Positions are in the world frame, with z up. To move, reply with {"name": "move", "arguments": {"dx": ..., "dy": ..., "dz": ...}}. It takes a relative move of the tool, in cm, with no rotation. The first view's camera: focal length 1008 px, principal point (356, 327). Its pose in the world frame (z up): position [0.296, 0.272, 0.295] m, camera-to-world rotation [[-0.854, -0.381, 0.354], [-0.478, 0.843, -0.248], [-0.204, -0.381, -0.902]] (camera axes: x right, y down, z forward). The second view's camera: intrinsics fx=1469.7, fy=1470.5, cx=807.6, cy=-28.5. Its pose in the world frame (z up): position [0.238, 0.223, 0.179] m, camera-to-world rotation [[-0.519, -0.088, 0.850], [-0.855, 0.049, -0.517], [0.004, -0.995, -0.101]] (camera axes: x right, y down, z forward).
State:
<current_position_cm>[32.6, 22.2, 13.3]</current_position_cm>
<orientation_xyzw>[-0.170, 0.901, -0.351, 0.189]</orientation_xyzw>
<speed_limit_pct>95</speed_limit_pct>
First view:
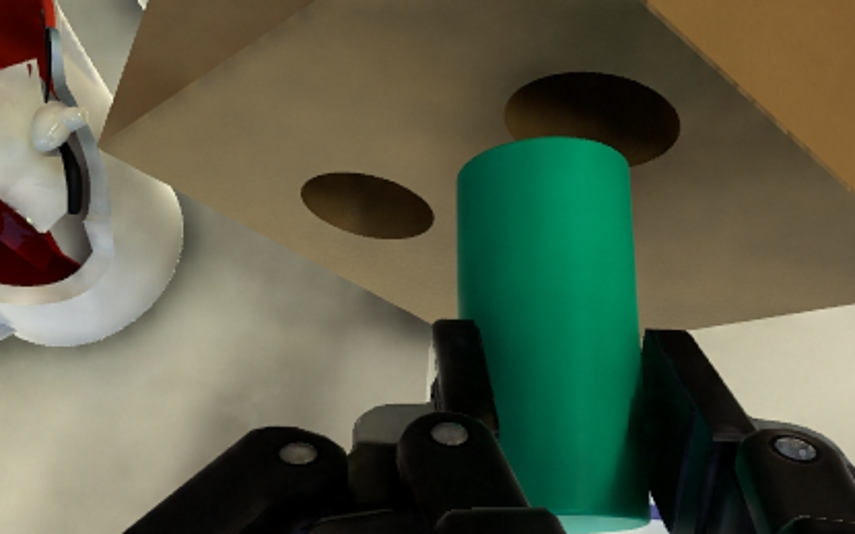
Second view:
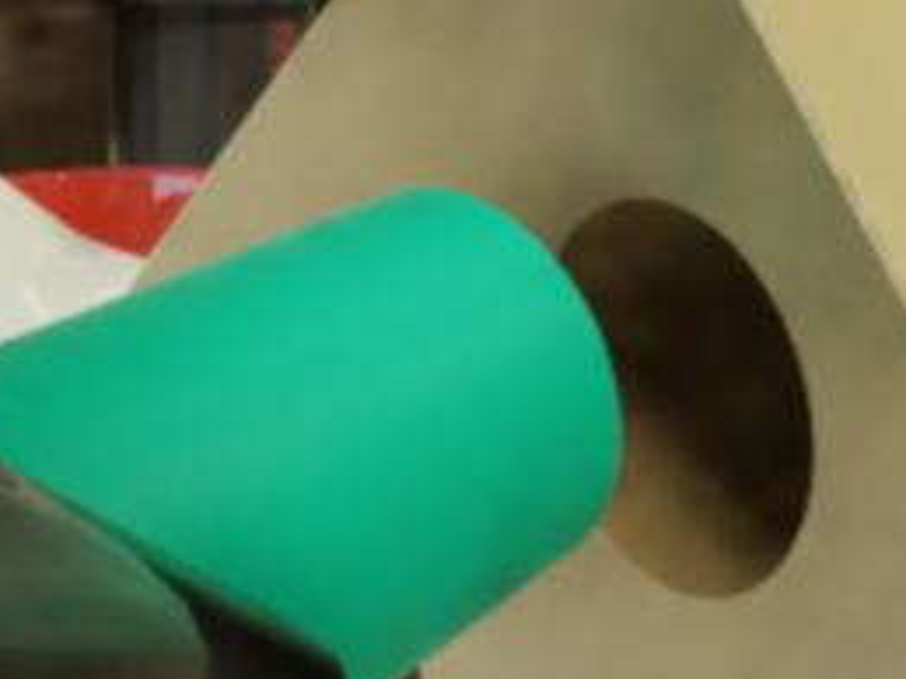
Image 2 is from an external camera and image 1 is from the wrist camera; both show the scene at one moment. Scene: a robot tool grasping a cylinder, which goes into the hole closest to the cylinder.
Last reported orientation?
[-0.170, 0.901, -0.351, 0.189]
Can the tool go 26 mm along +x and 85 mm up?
{"name": "move", "arguments": {"dx": 2.6, "dy": 0.0, "dz": 8.5}}
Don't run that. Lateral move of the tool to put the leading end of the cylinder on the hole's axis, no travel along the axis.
{"name": "move", "arguments": {"dx": -0.6, "dy": -0.2, "dz": -0.4}}
